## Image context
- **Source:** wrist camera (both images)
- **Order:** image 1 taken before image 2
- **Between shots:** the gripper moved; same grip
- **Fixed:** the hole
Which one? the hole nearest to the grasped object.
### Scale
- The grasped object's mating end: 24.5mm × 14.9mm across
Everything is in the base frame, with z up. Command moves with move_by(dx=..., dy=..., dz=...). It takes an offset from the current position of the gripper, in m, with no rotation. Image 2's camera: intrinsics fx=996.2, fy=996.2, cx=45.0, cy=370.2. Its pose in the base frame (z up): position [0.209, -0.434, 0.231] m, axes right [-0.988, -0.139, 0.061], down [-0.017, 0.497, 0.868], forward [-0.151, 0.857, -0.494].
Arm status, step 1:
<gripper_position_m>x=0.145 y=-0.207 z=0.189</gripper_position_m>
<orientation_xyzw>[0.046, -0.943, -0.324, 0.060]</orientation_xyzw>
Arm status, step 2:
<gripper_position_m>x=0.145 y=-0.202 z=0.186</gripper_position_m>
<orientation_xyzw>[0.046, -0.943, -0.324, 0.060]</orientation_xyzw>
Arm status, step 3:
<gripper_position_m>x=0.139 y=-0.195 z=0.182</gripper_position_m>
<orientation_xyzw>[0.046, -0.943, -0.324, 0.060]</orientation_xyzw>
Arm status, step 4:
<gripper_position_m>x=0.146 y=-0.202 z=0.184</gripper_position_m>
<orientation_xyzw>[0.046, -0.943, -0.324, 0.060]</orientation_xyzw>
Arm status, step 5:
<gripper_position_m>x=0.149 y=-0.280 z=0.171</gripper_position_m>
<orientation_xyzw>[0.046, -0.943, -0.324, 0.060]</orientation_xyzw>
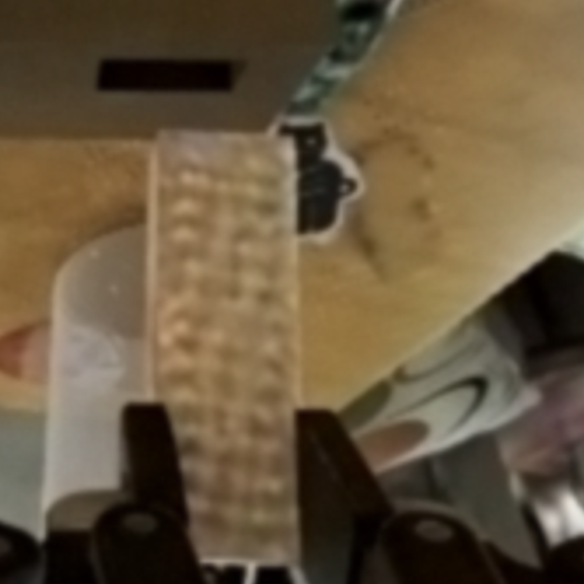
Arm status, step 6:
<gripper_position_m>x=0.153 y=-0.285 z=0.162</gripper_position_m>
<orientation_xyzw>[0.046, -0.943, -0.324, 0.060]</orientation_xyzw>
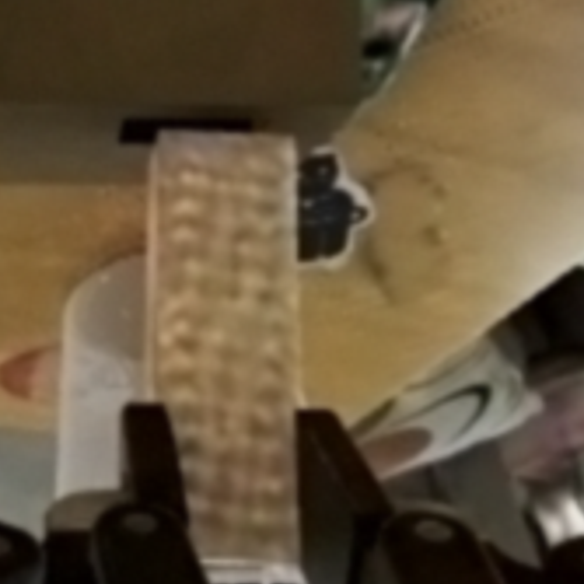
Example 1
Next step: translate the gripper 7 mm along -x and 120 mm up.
move_by(dx=-0.007, dy=0.000, dz=0.120)
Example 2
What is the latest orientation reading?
[0.046, -0.943, -0.324, 0.060]
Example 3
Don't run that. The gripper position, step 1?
x=0.145 y=-0.207 z=0.189
